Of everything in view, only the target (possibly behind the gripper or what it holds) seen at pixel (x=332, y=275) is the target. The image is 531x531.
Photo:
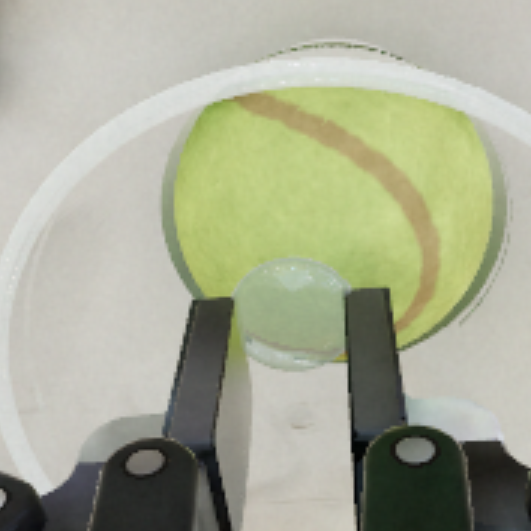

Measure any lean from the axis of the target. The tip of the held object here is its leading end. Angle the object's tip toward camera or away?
away
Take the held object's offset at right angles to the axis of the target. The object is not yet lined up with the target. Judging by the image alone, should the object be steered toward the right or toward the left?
Toward the right
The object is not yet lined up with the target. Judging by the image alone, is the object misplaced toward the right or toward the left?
Toward the left
